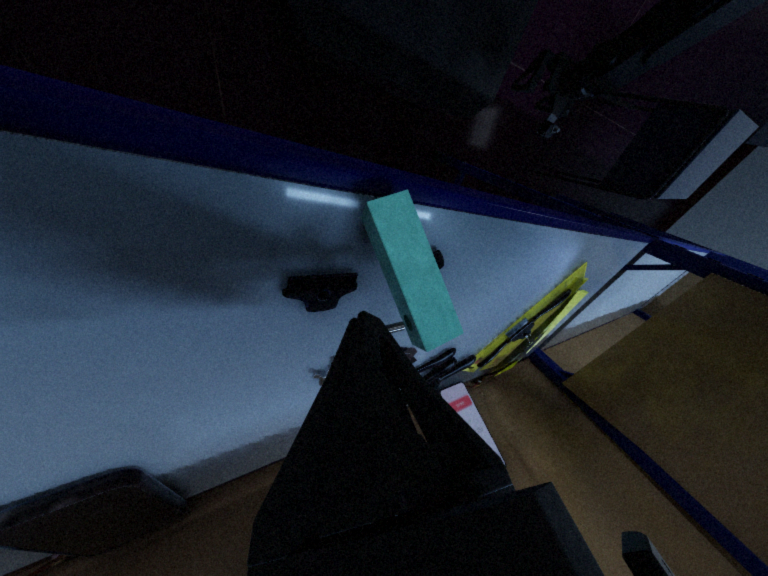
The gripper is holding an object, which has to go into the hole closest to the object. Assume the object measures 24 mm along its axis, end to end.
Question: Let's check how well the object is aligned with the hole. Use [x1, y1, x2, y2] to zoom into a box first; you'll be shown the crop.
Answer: [350, 270, 450, 370]
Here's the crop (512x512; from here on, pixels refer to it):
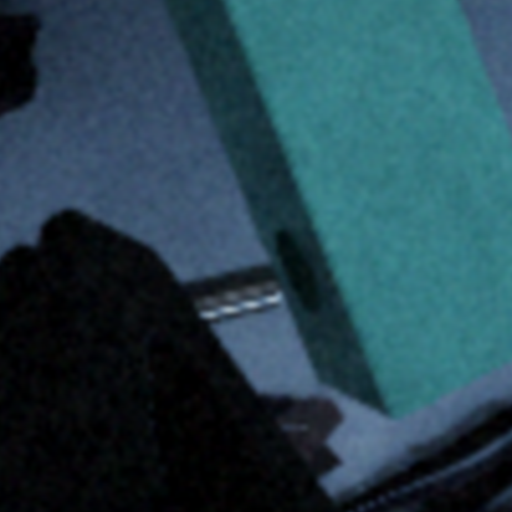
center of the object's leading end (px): (276, 284)
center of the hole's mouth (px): (296, 270)
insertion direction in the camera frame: [0.90, -0.37, 0.24]
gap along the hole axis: 3.3 mm
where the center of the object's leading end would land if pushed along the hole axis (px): (302, 271)
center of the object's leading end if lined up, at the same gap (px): (270, 283)
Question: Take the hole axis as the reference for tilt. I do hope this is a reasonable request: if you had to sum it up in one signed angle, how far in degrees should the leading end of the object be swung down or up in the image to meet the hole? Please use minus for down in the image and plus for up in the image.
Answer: +12°
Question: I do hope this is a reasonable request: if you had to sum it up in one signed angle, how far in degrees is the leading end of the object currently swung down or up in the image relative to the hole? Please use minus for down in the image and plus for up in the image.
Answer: -12°
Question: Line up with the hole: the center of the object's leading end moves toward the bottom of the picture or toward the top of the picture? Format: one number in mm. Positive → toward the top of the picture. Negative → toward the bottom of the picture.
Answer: +0.4
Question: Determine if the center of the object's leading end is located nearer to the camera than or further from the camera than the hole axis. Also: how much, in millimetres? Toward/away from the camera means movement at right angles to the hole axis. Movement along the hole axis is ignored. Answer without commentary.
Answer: nearer, 2.0 mm
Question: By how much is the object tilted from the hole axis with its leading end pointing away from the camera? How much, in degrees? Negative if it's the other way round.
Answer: -1
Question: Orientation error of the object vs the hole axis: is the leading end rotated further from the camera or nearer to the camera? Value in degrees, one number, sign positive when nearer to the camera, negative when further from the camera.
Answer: +1
